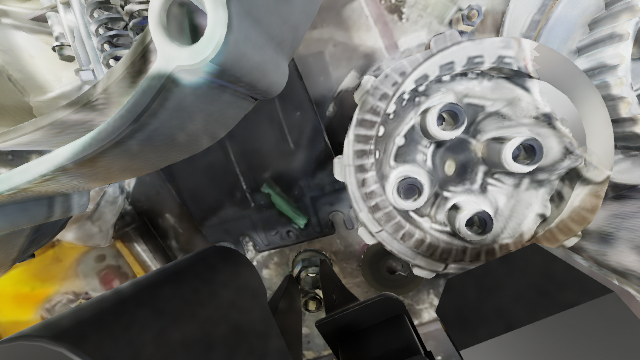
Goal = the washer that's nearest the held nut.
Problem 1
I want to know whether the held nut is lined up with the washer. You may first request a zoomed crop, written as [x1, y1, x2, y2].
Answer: [260, 220, 360, 320]
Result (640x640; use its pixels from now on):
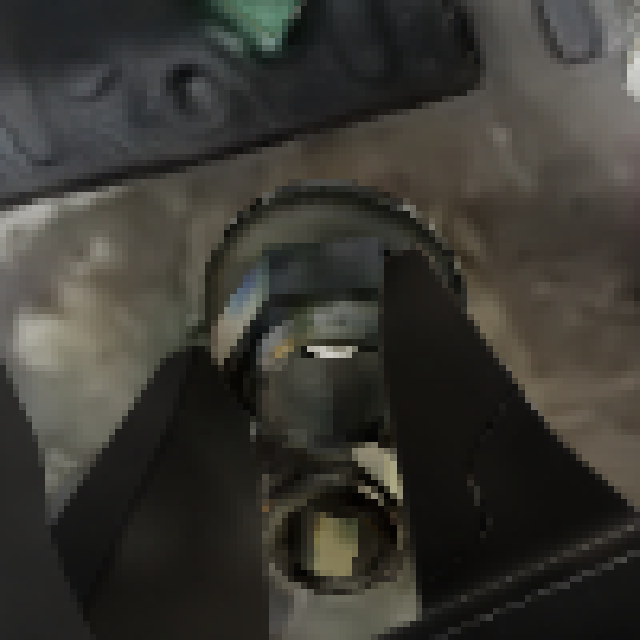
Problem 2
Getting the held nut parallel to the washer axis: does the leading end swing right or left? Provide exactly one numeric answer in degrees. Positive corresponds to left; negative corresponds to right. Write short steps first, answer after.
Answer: Leading end at [326, 315]
10 mm back along its center line: [332, 393]
If it were straight, that would be at [309, 371]
The difference has a component of 28.5 px right
At about 10.29 px/mm, that's 28.5 / 10.29 = 2.8 mm
Its tail end leans asin(2.8 / 10) = 16° that way, so its leading end points left
Final answer: -16
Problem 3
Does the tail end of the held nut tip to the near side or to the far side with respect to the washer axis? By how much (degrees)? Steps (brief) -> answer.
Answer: Leading end at [326, 315]
10 mm back along its center line: [332, 393]
If it were straight, that would be at [309, 371]
The difference has a component of 16.6 px to the far side
At about 9.15 px/mm, that's 16.6 / 9.15 = 1.8 mm
Its tail end leans asin(1.8 / 10) = 10° that way, so its leading end points to the near side
Final answer: far side, 10°
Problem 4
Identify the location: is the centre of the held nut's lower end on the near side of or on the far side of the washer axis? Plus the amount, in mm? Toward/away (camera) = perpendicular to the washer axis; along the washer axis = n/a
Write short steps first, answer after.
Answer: Leading end at [326, 315], washer at [333, 313]
Gap along the axis ≈ 6.3 mm
Pushed straight on, it lands at [335, 283]
Its miss has a component of 28.6 px to the near side
Scale that way ≈ 8.37 px/mm
Offset = 28.6 / 8.37 = 3.4 mm
Final answer: near side, 3.4 mm
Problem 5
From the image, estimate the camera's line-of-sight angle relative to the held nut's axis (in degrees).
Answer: 45°
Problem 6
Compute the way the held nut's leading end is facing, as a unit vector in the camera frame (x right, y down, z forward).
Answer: [-0.10, -0.42, 0.90]
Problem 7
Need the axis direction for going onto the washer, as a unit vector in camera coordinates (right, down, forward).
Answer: [0.13, -0.18, 0.98]
